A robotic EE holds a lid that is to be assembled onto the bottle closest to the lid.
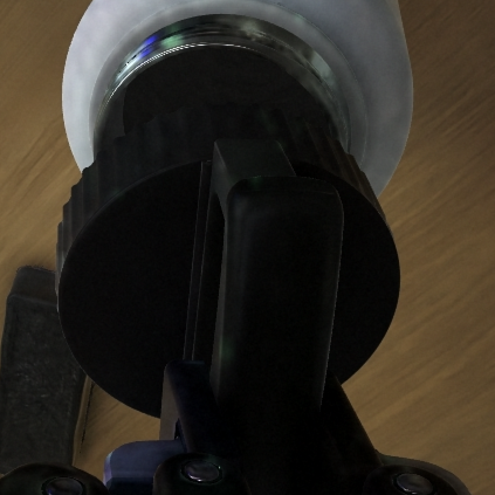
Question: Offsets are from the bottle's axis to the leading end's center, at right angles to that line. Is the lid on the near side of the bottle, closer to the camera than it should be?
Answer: No
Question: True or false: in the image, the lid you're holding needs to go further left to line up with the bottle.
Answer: True
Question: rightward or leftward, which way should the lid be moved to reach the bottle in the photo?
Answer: leftward
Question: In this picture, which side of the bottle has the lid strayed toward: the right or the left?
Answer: It has strayed toward the right.
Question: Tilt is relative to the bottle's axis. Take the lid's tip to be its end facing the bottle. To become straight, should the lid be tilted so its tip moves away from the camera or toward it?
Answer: It should be tilted so its tip moves away from the camera.
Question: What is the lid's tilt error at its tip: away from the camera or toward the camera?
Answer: The tip is off by 3° toward the camera.
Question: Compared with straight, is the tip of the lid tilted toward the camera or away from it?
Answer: The tip is tilted 3° toward the camera.
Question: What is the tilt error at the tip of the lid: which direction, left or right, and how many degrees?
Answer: Left, 14°
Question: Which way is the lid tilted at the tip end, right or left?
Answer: Left
